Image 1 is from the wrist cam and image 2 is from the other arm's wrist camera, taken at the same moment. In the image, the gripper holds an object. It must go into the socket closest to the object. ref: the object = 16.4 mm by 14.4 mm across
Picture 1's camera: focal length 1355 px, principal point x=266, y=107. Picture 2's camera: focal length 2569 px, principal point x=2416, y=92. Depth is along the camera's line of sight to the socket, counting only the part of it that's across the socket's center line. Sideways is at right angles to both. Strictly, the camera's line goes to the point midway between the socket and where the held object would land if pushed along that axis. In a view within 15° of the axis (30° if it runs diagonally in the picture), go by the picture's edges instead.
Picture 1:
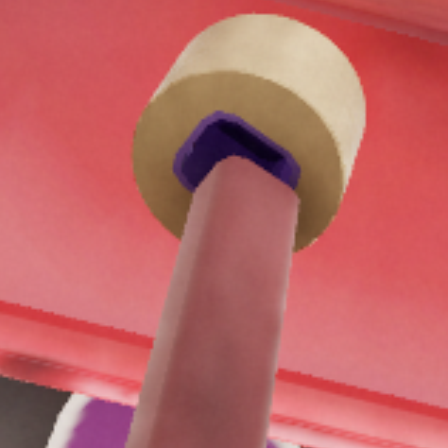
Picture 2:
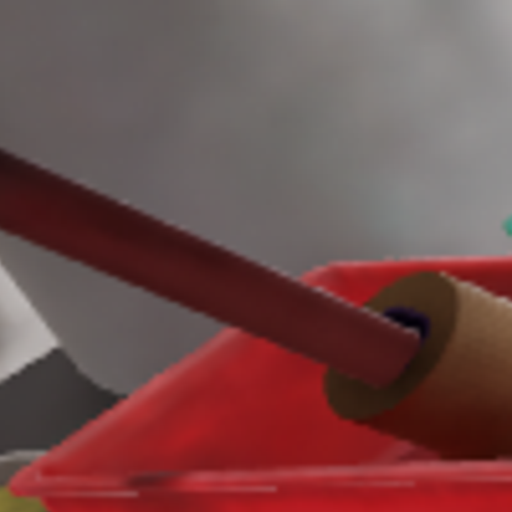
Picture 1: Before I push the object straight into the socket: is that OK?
No. Swing the object's back end 7° left, pivoting on its leading end. Shift the object 3.8 mm left and 3.3 mm to the near side. Then guide it straight in.
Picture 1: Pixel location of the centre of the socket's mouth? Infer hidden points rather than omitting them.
x=236, y=170
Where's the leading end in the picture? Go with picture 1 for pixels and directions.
x=245, y=201
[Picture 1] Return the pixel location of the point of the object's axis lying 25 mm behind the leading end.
x=228, y=284
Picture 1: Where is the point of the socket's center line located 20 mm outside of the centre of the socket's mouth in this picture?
x=208, y=227
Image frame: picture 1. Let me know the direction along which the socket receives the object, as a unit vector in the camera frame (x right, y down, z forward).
[0.20, -0.42, 0.89]
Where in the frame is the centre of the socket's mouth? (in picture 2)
x=390, y=344
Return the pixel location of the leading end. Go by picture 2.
x=383, y=353
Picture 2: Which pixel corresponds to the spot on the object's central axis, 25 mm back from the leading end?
x=289, y=312
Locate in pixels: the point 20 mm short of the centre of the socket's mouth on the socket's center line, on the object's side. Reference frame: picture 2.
x=308, y=312
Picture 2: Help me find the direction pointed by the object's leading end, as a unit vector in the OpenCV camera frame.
[0.17, 0.46, 0.87]
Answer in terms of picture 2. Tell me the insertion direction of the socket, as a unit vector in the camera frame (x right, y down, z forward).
[0.28, 0.45, 0.85]
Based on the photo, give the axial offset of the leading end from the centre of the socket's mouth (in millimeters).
2.8 mm
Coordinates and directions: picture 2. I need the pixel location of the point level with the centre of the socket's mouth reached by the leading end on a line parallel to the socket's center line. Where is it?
x=395, y=358
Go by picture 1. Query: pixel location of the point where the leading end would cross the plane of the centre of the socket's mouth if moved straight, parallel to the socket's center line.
x=248, y=194
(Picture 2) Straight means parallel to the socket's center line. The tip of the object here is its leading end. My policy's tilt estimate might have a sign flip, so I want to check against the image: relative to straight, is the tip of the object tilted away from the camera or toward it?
The tip is tilted away from the camera.
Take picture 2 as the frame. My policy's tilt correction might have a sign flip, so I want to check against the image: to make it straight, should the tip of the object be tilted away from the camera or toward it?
The tip should be tilted toward the camera.
